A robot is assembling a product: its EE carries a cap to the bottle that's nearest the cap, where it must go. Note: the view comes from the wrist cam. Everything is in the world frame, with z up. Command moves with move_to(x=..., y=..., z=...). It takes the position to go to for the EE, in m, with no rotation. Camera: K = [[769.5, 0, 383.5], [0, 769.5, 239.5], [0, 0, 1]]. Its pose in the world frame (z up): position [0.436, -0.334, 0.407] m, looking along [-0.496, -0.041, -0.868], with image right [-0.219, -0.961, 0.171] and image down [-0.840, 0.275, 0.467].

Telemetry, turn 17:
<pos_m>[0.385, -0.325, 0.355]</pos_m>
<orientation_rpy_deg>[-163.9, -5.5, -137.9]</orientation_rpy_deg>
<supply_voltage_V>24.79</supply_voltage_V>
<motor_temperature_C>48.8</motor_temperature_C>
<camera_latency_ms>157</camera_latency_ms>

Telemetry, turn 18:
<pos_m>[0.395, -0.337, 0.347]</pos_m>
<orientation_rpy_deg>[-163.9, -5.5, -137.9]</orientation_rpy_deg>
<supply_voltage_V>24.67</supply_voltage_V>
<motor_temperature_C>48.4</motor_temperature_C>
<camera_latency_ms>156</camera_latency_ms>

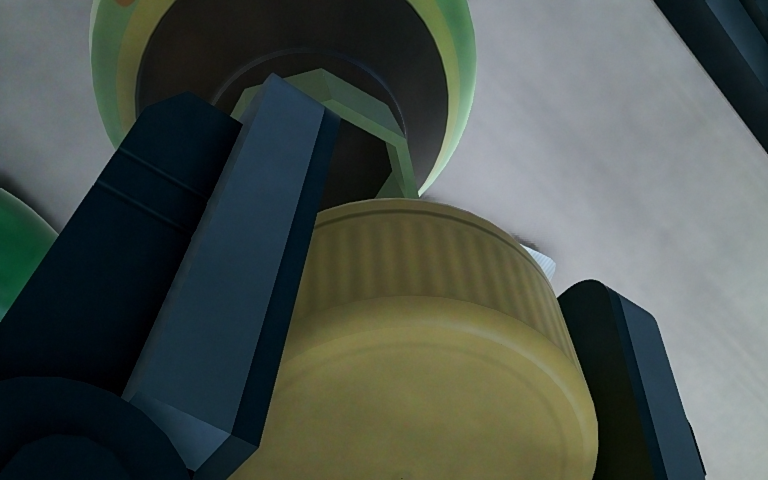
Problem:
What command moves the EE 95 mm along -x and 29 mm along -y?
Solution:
move_to(x=0.300, y=-0.366, z=0.347)
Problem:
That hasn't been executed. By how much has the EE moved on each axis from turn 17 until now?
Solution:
[0.010, -0.012, -0.008]
